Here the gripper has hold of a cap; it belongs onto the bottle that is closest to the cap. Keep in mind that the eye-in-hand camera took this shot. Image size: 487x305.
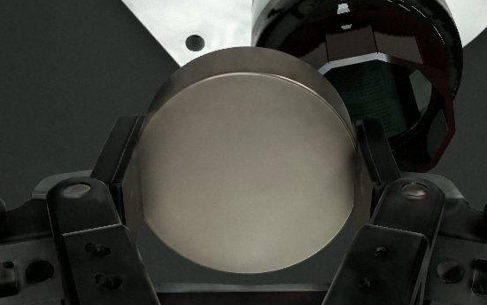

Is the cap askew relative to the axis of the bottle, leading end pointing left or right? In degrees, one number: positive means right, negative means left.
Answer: -1
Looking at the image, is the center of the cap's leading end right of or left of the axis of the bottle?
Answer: left
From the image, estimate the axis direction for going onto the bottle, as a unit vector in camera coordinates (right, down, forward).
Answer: [0.00, -0.62, 0.79]
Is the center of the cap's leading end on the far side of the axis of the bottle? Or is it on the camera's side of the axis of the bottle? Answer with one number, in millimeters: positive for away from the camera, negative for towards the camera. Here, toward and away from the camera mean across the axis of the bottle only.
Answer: -5
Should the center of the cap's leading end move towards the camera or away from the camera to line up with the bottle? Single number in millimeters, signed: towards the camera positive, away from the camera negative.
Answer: -5
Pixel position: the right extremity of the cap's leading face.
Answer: [353, 137]
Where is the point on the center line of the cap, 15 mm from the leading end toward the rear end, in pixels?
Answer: [246, 174]
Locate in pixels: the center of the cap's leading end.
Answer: [247, 146]
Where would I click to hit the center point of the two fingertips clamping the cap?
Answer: [247, 148]
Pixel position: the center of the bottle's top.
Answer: [366, 130]
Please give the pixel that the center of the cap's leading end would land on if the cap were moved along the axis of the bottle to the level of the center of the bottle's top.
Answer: [248, 124]
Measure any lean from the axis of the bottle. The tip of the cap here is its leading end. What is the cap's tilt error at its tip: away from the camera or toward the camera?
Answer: The tip is off by 13° away from the camera.
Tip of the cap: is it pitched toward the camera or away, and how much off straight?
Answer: Away, 13°
